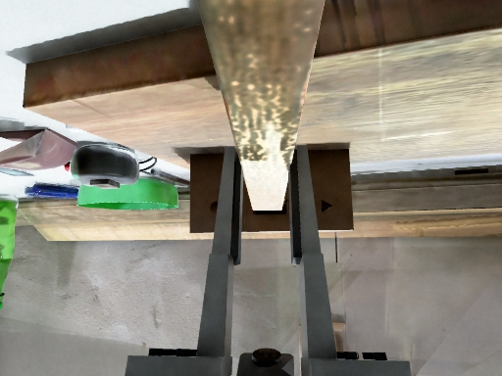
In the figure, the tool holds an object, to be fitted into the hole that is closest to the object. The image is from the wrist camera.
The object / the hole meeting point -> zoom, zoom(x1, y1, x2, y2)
zoom(220, 150, 320, 250)
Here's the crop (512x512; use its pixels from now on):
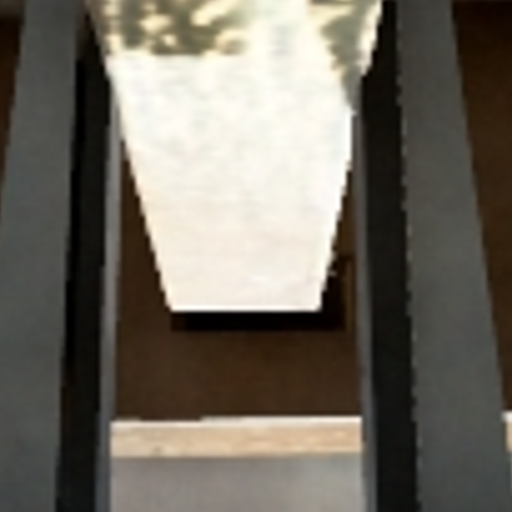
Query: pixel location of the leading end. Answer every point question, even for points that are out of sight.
(243, 291)
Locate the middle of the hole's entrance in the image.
(261, 293)
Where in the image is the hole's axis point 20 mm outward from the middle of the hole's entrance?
(258, 279)
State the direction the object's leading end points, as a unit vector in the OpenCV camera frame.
[0.05, 0.24, 0.97]
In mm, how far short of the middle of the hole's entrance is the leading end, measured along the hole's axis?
Can't tell exactly from nearly end-on: roughly 0 to 8 mm. A side view would settle it.
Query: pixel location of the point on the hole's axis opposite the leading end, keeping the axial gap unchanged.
(260, 290)
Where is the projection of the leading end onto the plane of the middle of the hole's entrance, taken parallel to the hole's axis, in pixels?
(244, 294)
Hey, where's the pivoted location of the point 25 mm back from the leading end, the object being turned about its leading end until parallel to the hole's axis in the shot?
(238, 274)
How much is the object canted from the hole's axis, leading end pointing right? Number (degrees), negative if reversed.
-1
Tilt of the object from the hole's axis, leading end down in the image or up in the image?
down
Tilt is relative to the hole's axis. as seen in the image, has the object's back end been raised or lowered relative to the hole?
it's been raised.
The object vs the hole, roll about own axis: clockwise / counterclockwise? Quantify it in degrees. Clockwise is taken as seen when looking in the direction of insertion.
1° clockwise
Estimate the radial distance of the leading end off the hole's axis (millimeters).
2.3
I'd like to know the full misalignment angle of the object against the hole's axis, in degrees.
6
